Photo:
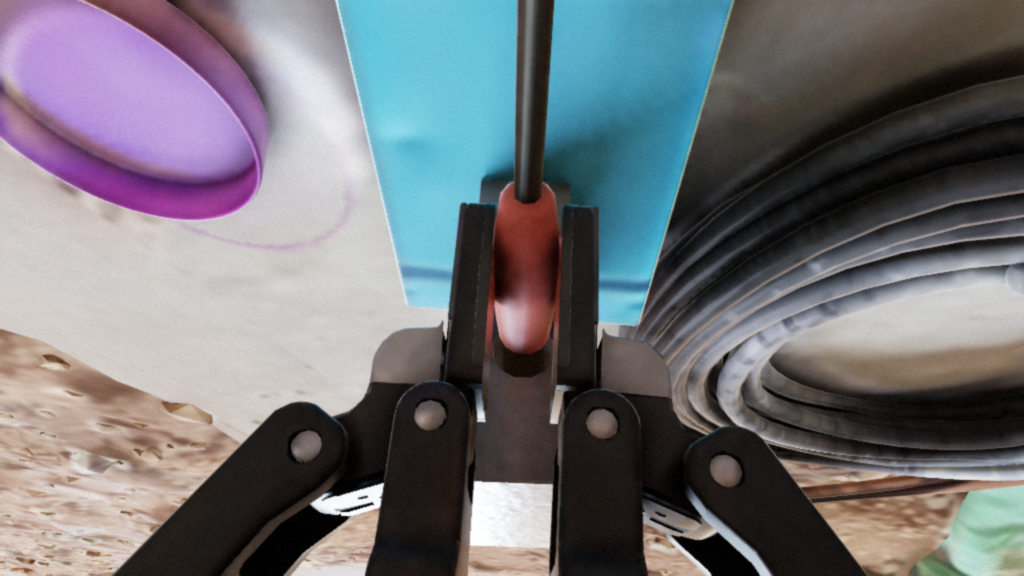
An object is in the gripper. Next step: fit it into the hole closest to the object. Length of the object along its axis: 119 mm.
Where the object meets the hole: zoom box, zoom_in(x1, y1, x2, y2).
zoom_in(420, 200, 640, 420)
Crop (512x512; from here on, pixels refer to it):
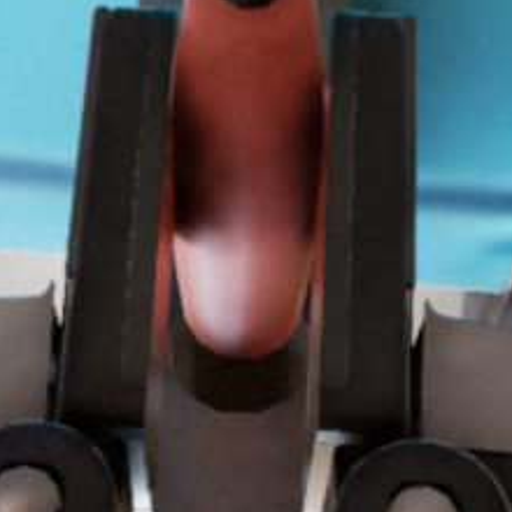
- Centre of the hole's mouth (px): [240, 346]
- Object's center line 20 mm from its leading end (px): [245, 209]
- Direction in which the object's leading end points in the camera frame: [0.00, 0.56, 0.83]
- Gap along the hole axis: 2.0 mm
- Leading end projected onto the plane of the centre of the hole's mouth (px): [241, 326]
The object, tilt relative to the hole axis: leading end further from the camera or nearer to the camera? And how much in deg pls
0°
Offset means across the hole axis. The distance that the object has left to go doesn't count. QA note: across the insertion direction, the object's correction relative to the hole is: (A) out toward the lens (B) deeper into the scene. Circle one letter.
A
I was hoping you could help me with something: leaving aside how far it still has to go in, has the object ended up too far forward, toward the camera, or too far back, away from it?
back
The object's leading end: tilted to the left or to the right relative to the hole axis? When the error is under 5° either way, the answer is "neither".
neither
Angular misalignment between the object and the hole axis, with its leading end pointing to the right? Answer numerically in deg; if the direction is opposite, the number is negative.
0
